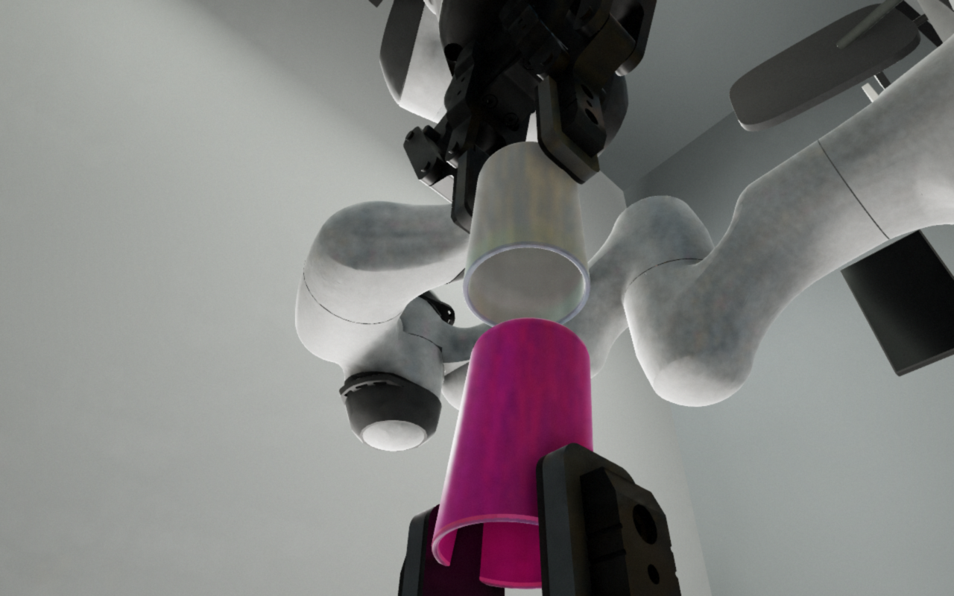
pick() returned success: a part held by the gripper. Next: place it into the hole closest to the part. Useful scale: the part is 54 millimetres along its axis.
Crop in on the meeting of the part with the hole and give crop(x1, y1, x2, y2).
crop(270, 66, 800, 596)
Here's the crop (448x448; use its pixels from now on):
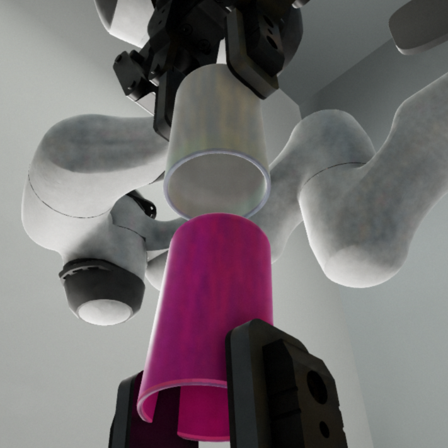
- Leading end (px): (220, 240)
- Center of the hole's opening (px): (216, 190)
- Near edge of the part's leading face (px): (219, 208)
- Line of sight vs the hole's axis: 45°
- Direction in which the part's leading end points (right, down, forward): [0.08, -0.70, 0.71]
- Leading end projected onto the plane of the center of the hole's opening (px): (218, 187)
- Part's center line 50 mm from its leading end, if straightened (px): (227, 405)
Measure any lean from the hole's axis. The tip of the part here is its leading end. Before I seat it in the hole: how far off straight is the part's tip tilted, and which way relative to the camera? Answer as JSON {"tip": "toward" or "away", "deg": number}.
{"tip": "away", "deg": 2}
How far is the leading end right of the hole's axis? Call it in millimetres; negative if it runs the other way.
0.6
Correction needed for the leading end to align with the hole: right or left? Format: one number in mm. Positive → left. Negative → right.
0.6
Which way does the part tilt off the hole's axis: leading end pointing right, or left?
Right
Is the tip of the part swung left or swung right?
It's swung right.
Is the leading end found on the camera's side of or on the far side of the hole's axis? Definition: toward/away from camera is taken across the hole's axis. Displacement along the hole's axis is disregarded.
Camera's side
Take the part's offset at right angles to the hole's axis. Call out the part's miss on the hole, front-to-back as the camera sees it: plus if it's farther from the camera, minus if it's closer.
-1.5 mm
